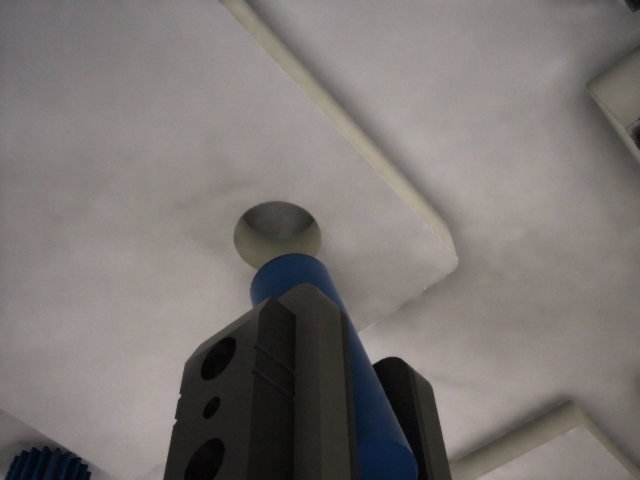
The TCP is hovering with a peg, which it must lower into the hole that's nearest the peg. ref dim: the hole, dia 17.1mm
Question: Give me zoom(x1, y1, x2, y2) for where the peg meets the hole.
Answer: zoom(190, 140, 400, 350)
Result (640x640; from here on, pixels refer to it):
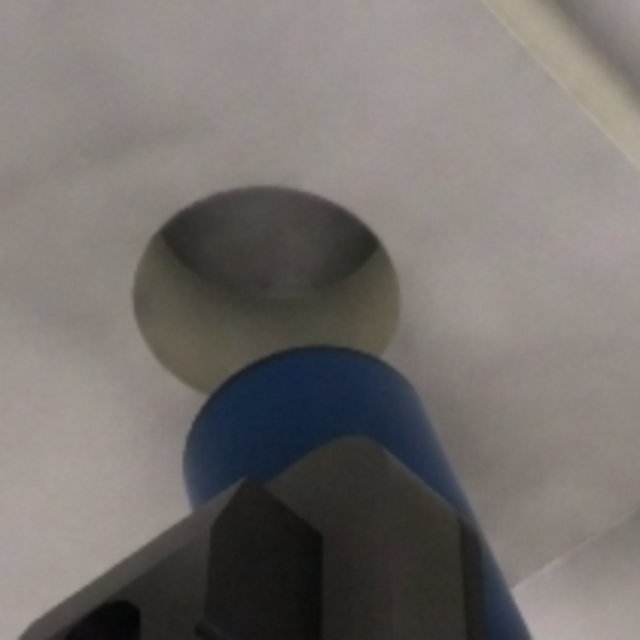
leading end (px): [307, 452]
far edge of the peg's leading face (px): [305, 557]
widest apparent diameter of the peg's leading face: 252 px
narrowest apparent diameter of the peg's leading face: 210 px
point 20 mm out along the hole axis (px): [255, 496]
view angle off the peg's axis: 33 degrees
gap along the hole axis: 11 mm
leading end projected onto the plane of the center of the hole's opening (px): [309, 349]
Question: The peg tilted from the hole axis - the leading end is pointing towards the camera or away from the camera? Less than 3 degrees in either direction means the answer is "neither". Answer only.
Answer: away
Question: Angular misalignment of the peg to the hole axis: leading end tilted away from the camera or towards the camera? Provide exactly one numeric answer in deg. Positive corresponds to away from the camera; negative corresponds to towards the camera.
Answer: 7
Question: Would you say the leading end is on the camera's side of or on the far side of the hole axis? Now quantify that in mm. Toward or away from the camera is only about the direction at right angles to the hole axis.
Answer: far side, 4 mm
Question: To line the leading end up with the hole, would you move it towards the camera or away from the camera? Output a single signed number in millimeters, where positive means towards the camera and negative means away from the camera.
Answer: 4
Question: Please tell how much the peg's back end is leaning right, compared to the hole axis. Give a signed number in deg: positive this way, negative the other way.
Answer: 11
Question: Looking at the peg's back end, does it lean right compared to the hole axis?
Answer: yes
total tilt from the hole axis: 13 degrees
